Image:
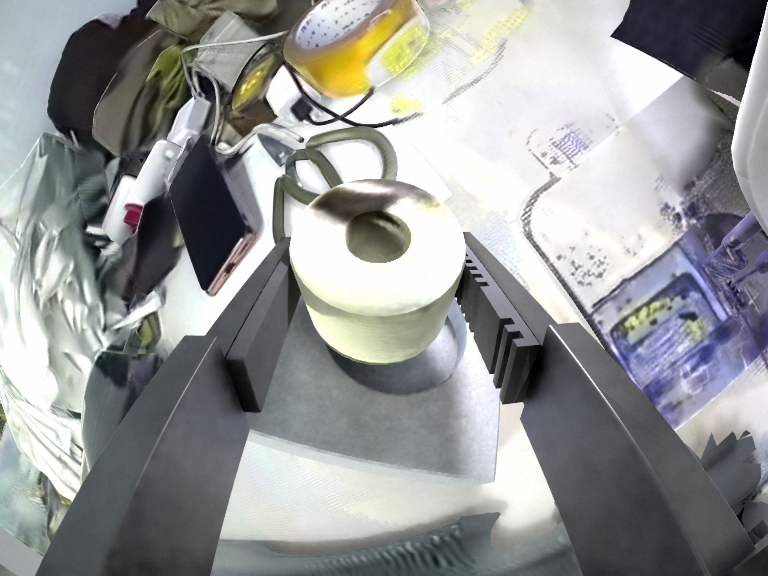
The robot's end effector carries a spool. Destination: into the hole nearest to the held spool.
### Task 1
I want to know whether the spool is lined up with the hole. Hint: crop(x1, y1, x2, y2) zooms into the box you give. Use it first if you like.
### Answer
crop(260, 180, 560, 480)
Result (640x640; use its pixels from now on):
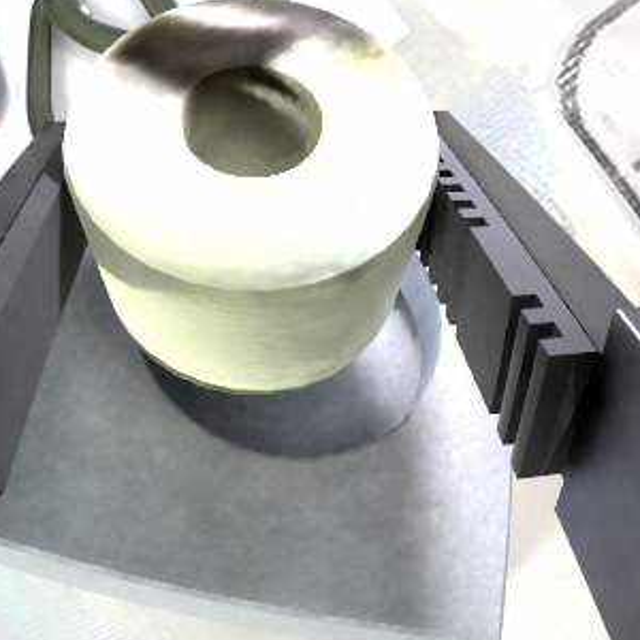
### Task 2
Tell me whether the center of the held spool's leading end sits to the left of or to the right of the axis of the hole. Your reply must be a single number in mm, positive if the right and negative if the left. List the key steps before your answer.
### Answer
Leading end at (253, 255), hole at (290, 305)
Gap along the axis ≈ 5.5 mm
Pushed straight in, it lands at (249, 276)
Its miss has a component of 46.7 px to the left
Scale that way ≈ 6.82 px/mm
Offset = 46.7 / 6.82 = 6.8 mm
So: -6.8
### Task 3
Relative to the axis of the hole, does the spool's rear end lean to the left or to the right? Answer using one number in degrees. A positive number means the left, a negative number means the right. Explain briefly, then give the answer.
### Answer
Leading end at (253, 255)
30 mm back along its center line: (251, 117)
If it were straight, that would be at (279, 106)
The difference has a component of 23.6 px to the left
At about 9.15 px/mm, that's 23.6 / 9.15 = 2.6 mm
Its rear end leans asin(2.6 / 30) = 5° that way, so its leading end points to the right
So: 5
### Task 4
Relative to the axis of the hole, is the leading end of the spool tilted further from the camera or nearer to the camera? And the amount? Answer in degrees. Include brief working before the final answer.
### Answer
Leading end at (253, 255)
30 mm back along its center line: (251, 117)
If it were straight, that would be at (279, 106)
The difference has a component of 15.8 px nearer to the camera
At about 6.5 px/mm, that's 15.8 / 6.5 = 2.4 mm
Its rear end leans asin(2.4 / 30) = 5° that way, so its leading end points further from the camera
So: 5° further
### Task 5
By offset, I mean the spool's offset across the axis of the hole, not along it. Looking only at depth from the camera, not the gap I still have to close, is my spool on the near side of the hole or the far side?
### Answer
It's on the far side.
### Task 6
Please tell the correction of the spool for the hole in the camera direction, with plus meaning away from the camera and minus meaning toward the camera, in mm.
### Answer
-3.4 mm
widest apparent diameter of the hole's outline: 313 px
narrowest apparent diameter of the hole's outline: 271 px
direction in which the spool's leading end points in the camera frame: [-0.01, 0.53, 0.85]
